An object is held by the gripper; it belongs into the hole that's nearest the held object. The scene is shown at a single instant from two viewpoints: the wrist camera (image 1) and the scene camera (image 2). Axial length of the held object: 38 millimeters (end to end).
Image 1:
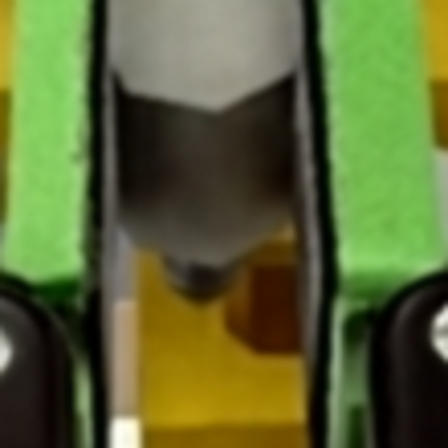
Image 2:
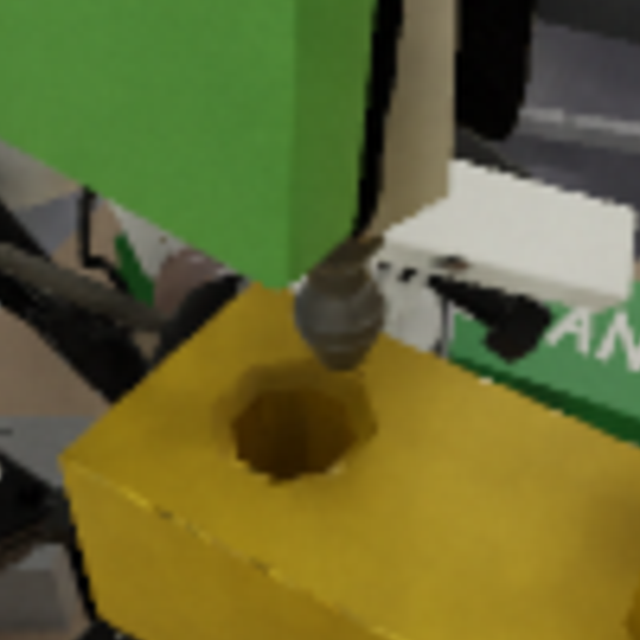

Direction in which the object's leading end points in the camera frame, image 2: [-0.05, 0.76, 0.65]
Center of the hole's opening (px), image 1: [275, 299]
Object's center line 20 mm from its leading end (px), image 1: [201, 155]
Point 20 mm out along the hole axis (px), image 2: [288, 206]

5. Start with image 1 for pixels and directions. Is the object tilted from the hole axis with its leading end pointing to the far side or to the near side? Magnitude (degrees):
4.0 degrees to the far side

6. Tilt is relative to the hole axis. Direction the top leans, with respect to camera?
Toward the camera.
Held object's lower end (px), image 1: [201, 290]
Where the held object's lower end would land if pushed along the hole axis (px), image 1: [201, 299]
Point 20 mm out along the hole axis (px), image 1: [283, 152]
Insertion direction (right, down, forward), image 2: [-0.10, 0.73, 0.68]
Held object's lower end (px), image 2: [342, 357]
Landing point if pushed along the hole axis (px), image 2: [342, 369]
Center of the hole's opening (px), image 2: [293, 418]

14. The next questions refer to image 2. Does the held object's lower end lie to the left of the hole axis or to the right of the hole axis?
Right

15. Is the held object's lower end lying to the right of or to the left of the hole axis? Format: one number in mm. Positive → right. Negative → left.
4

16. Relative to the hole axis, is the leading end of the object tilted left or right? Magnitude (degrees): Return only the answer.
2.8 degrees right
